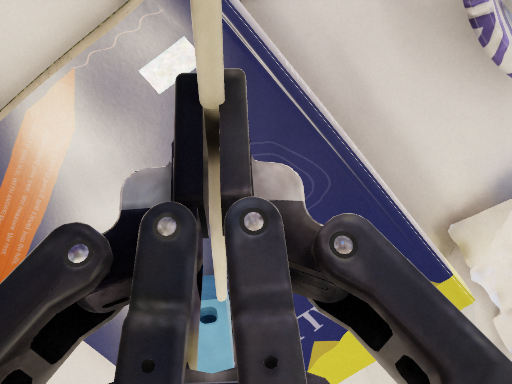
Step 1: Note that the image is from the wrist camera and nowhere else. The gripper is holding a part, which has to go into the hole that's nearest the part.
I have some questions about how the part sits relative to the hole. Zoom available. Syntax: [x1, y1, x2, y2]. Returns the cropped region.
[180, 230, 280, 330]
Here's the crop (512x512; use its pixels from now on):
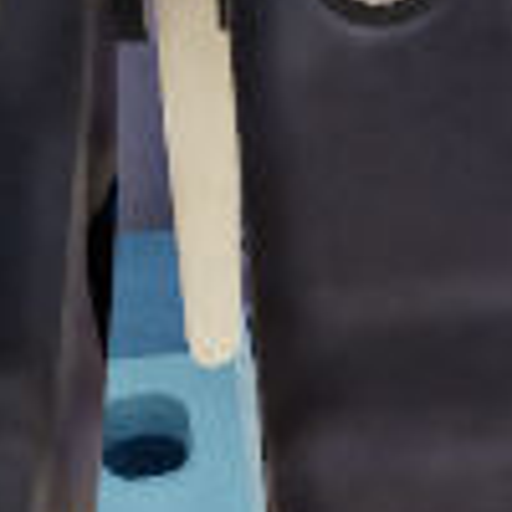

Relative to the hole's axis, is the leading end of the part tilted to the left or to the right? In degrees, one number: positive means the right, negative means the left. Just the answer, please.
+1

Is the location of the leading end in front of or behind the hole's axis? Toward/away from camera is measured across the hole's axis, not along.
Behind

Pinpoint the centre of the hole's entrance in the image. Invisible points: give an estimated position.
(144, 435)

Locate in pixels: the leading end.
(214, 350)

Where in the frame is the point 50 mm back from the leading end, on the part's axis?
(200, 117)

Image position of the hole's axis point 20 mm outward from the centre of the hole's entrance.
(140, 367)

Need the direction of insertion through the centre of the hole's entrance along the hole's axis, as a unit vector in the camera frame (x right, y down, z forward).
[-0.05, 0.46, 0.88]

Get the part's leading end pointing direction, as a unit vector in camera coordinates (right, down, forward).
[-0.03, 0.49, 0.87]

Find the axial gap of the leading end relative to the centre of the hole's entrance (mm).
16.7 mm

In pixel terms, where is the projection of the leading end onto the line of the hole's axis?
(141, 379)

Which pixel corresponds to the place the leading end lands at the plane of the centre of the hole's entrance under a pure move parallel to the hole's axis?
(213, 407)
